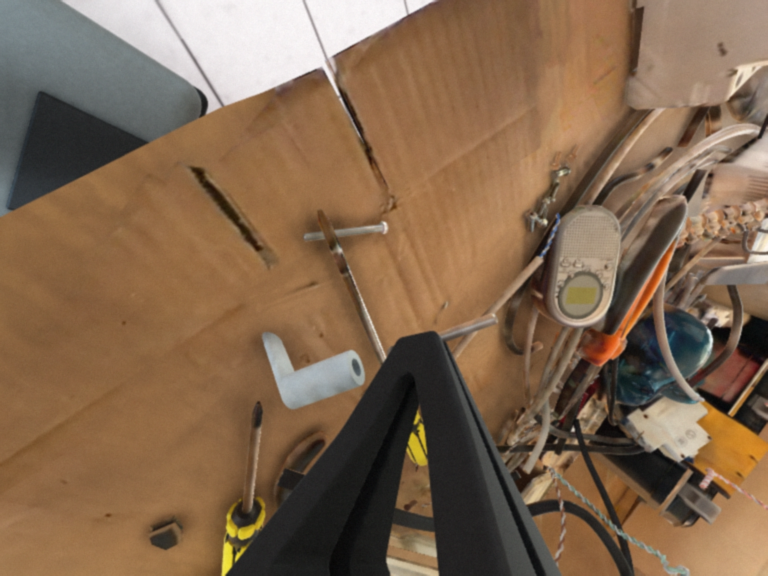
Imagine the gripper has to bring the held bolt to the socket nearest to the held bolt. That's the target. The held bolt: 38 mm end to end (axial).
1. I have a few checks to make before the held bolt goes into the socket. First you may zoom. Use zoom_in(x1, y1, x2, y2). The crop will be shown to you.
zoom_in(330, 280, 490, 440)
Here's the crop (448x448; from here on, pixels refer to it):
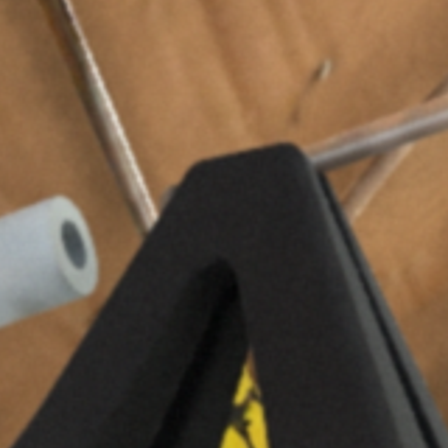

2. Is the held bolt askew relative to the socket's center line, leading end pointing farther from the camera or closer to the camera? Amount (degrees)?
Farther, 13 degrees
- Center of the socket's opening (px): [74, 244]
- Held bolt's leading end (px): [165, 214]
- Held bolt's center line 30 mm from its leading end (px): [394, 129]
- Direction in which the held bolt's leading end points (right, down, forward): [-0.81, 0.41, 0.42]

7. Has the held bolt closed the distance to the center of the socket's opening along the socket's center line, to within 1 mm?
No
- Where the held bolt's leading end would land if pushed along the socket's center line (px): [74, 247]
